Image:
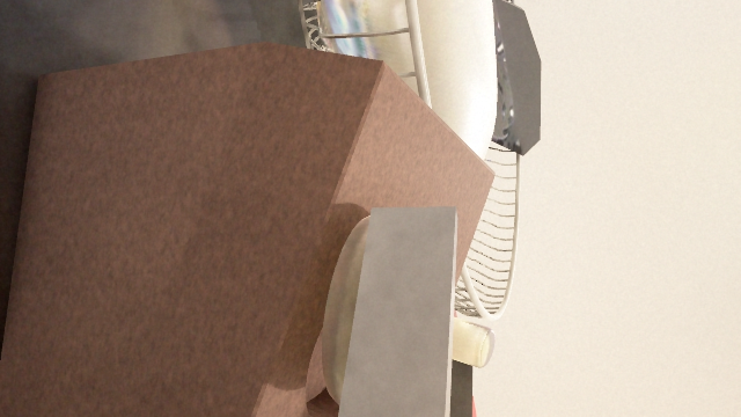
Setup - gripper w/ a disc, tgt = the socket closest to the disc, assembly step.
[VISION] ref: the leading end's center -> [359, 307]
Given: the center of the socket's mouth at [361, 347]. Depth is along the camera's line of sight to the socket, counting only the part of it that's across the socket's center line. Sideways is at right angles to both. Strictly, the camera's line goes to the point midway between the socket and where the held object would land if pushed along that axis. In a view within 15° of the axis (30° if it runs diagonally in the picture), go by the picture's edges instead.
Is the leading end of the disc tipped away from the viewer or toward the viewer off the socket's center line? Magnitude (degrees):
10° toward
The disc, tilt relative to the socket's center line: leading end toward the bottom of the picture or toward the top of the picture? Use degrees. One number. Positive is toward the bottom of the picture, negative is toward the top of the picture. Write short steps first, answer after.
Leading end at [359, 307]
20 mm back along its center line: [451, 324]
If it were straight, that would be at [441, 342]
The difference has a component of 21.7 px toward the top of the picture
At about 5.06 px/mm, that's 21.7 / 5.06 = 4.3 mm
Its tail end leans asin(4.3 / 20) = 12° that way, so its leading end points toward the bottom of the picture
Answer: 12
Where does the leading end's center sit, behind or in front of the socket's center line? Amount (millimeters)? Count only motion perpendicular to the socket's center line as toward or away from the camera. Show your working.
Leading end at [359, 307], socket at [361, 347]
Gap along the axis ≈ 7.3 mm
Pushed straight in, it lands at [332, 295]
Its miss has a component of 47.2 px toward the viewer
Scale that way ≈ 2.08 px/mm
Offset = 47.2 / 2.08 = 22.7 mm
Answer: 22.7 mm in front
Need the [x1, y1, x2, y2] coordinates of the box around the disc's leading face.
[319, 212, 388, 405]
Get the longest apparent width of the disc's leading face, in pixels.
196
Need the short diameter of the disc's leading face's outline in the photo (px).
61
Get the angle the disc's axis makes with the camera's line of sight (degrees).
72
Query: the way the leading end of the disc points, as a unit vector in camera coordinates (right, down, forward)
[-0.94, -0.12, 0.32]
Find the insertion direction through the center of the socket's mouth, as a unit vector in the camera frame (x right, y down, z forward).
[-0.82, -0.26, 0.51]
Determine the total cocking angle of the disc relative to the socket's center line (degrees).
16
